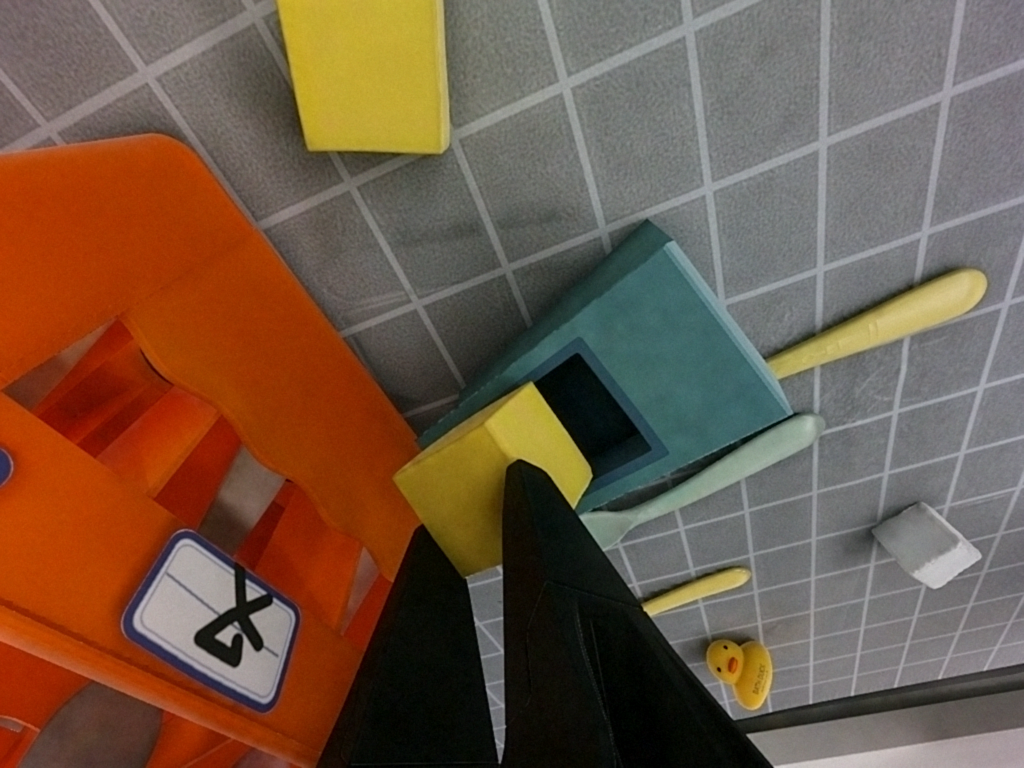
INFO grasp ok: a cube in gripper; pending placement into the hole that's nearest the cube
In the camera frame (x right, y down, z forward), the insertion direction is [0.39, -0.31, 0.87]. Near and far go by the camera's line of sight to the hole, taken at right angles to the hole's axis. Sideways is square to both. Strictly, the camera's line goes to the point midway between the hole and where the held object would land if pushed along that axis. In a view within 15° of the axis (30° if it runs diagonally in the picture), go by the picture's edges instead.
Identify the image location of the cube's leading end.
[520, 449]

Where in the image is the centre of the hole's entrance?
[568, 429]

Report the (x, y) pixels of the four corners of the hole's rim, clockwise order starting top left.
[493, 412], [578, 350], [653, 449], [559, 498]

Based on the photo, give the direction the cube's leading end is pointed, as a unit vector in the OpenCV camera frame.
[0.37, -0.32, 0.87]

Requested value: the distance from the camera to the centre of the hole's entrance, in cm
13.6 cm

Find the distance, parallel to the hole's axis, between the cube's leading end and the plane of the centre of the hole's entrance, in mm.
4.0 mm

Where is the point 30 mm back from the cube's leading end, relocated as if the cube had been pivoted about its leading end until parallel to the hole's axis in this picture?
[477, 500]

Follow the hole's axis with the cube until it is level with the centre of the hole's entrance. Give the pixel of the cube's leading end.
[524, 443]

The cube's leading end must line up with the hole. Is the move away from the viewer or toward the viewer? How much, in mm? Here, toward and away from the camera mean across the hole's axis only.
Toward, 14.0 mm

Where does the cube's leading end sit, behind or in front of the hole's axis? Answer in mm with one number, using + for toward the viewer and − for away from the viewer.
-14.0

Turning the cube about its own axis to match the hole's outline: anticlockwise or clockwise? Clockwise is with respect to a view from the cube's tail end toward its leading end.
Anticlockwise

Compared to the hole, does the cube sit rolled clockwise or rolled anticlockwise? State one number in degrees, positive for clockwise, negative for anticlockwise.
4.3

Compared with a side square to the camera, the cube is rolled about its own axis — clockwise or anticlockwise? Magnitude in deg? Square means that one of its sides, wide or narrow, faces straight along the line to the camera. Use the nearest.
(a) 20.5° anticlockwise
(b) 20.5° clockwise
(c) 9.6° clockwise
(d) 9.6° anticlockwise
b

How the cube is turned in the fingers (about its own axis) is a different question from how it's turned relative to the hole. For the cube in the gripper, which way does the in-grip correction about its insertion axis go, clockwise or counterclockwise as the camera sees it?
counterclockwise

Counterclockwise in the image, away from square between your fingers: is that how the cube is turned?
No
